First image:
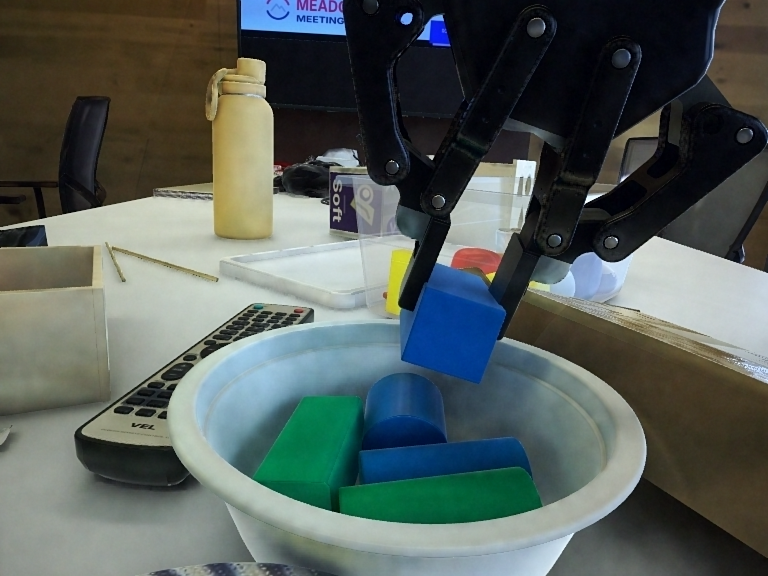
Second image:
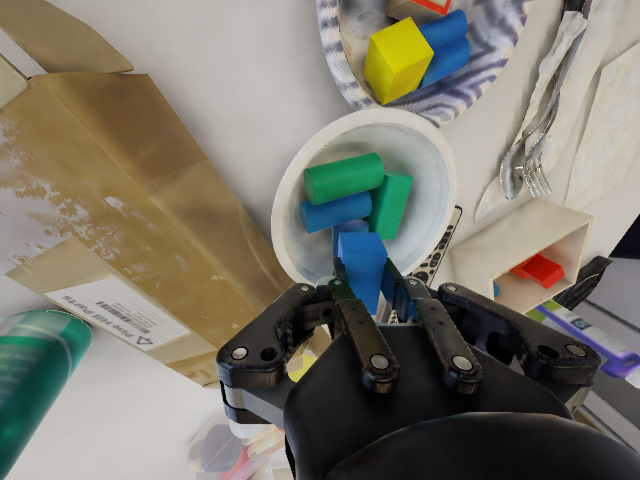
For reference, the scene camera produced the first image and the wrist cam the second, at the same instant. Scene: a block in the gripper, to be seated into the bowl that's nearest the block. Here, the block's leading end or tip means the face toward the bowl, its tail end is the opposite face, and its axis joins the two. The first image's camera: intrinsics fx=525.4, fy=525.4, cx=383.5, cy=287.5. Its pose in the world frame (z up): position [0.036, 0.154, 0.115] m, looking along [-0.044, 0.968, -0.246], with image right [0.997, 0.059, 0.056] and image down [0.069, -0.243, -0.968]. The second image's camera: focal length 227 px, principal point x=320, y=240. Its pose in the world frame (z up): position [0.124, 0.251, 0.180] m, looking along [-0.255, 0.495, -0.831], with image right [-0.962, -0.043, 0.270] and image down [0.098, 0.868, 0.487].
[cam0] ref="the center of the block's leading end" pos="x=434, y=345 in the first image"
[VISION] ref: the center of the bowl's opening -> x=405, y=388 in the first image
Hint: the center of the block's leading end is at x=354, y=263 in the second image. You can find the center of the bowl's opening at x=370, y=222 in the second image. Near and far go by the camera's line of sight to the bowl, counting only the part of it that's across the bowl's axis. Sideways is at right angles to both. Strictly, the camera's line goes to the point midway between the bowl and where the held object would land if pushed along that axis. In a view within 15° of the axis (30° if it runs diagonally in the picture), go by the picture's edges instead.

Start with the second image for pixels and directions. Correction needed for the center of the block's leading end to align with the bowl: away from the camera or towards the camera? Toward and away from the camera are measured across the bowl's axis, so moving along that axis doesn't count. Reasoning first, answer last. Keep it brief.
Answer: The second image: leading end at x=354, y=263, bowl at x=370, y=222
The first image: leading end at x=434, y=345, bowl at x=405, y=388
Let g be the gap along the axis, d the offset away from the second image's camera, and s the offset to the right in the second image
s ≈ -31.3 mm
In the second image it looks 14.3 mm out along the axis: 0.62 g + 0.78 d + 0.11 s = 14.3
In the first image it looks 18.6 mm out along the axis: 0.91 g + 0.31 d - 0.28 s = 18.6
Solving: g = 4.2 mm, d = 19.4 mm
Final answer: Towards
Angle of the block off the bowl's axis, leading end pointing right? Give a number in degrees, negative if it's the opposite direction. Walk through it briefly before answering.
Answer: Leading end at x=354, y=263
20 mm back along its center line: x=359, y=279
If it were straight, that would be at x=365, y=278
The difference has a component of 5.2 px left
At about 1.31 px/mm, that's 5.2 / 1.31 = 4.0 mm
Its tail end leans asin(4.0 / 20) = 12° that way, so its leading end points right
Final answer: 12
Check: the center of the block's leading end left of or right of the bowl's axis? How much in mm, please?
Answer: Left, 31.3 mm
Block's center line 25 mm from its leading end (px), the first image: x=453, y=289
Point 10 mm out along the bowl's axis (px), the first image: x=407, y=362
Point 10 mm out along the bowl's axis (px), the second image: x=377, y=227
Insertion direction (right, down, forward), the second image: [-0.27, -0.49, 0.83]
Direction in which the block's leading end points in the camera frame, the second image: [-0.02, -0.51, 0.86]
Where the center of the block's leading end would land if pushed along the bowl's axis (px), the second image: x=353, y=260
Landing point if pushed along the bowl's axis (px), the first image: x=433, y=354
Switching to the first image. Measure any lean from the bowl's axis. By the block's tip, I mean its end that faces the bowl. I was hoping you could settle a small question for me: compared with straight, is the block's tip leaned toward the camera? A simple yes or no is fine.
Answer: Yes
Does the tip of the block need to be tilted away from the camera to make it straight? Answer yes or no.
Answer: yes
